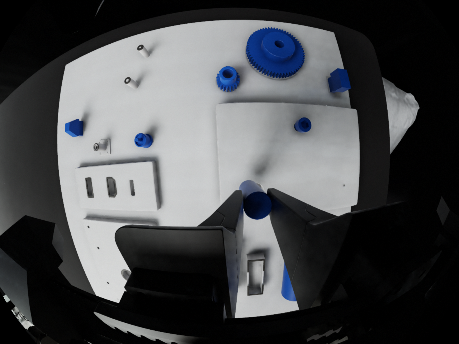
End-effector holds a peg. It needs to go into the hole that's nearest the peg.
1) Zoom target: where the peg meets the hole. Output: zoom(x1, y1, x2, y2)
zoom(190, 130, 290, 230)
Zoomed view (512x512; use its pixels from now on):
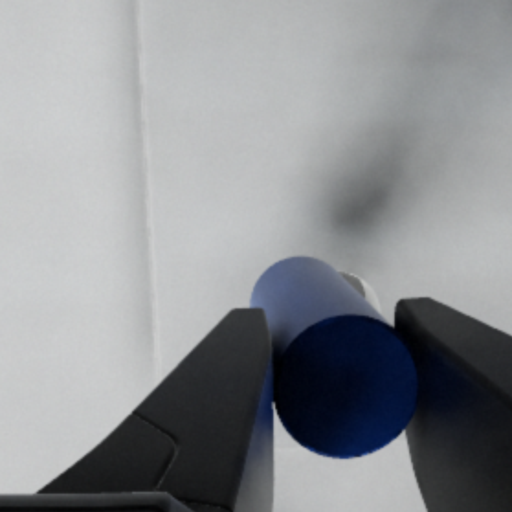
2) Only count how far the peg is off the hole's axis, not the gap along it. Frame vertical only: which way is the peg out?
Toward the top
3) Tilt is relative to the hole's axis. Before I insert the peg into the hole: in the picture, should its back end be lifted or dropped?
Dropped
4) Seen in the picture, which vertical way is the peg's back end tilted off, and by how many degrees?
Up, 2°
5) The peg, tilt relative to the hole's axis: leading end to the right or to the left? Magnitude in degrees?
0°
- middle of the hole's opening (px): (333, 318)
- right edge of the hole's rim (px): (380, 318)
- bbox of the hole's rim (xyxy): [286, 271, 379, 364]
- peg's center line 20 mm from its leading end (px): (315, 331)
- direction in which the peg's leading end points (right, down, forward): [0.00, -0.08, 1.00]
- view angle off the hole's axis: 15°
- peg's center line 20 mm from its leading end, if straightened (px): (315, 335)
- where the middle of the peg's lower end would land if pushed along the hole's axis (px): (291, 289)
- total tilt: 2°
